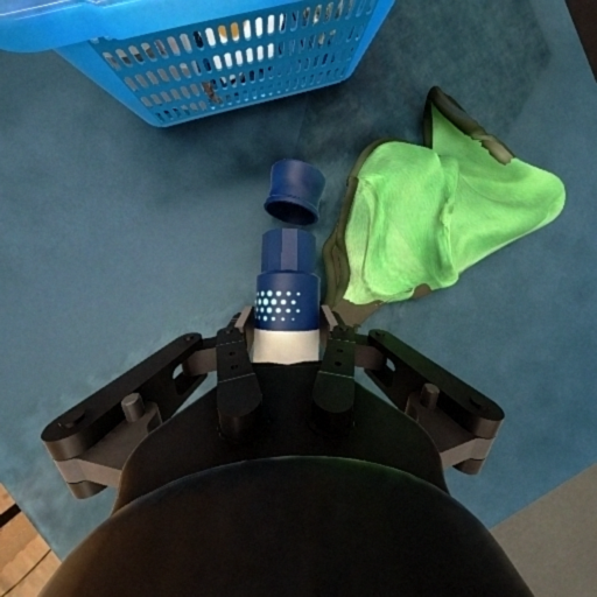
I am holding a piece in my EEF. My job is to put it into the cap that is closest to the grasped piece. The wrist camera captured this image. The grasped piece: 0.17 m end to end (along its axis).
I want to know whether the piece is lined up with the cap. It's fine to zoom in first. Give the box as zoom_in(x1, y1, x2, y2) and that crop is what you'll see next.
zoom_in(140, 70, 450, 380)
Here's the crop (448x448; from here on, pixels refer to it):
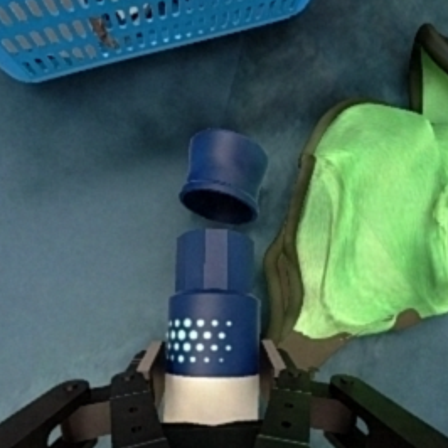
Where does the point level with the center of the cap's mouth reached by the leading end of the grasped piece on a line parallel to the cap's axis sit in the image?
(225, 197)
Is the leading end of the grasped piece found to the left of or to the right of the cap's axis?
right
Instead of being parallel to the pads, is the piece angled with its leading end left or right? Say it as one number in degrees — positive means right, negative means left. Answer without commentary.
2
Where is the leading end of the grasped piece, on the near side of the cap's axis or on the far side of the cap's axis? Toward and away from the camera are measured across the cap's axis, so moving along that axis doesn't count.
near side
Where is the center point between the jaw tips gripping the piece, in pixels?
(212, 360)
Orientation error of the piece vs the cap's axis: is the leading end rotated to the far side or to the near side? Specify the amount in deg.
5° to the far side
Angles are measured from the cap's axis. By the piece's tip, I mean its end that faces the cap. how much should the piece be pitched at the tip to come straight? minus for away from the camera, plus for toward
+5°
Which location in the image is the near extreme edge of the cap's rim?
(221, 193)
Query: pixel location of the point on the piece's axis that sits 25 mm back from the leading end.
(214, 289)
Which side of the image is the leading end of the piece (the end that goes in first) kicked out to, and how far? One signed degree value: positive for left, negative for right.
11°
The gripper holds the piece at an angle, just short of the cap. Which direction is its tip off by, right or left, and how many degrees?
Left, 11 degrees
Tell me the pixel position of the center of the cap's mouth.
(218, 208)
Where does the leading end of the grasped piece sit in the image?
(215, 243)
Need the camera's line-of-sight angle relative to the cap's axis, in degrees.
69
